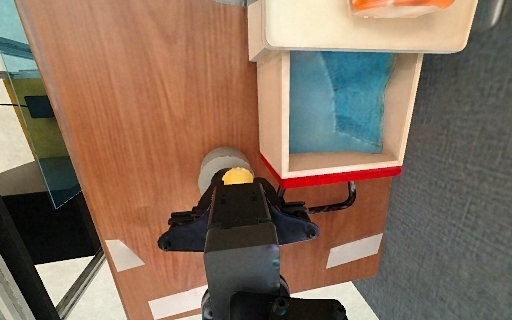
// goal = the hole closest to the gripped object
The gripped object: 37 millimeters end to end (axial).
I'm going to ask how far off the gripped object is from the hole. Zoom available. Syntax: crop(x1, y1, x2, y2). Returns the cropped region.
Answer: crop(170, 140, 270, 240)
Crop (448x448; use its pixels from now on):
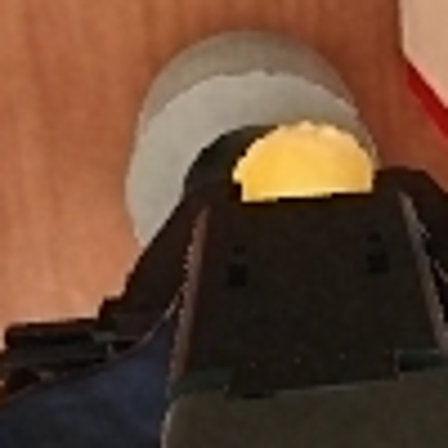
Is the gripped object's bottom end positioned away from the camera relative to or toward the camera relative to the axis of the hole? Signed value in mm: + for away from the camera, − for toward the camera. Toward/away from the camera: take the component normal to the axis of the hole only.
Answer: -1.1
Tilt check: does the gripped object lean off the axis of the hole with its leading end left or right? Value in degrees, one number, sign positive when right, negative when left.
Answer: 4
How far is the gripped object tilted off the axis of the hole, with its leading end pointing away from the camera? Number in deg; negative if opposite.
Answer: -4
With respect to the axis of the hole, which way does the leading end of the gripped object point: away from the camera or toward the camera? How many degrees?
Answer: Toward, 4 deg
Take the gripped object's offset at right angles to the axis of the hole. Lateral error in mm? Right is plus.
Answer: 10.5 mm
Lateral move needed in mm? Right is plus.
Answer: -10.5 mm
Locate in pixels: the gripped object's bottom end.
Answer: (303, 182)
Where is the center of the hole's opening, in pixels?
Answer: (256, 192)
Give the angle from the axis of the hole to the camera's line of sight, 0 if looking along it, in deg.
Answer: 24 deg
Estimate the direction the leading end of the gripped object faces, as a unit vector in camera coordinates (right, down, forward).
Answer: [-0.12, -0.37, 0.92]
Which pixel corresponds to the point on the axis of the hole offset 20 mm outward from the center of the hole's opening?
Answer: (261, 231)
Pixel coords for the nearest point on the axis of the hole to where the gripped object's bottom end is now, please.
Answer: (257, 196)
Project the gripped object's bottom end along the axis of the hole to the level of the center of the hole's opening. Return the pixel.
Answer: (302, 178)
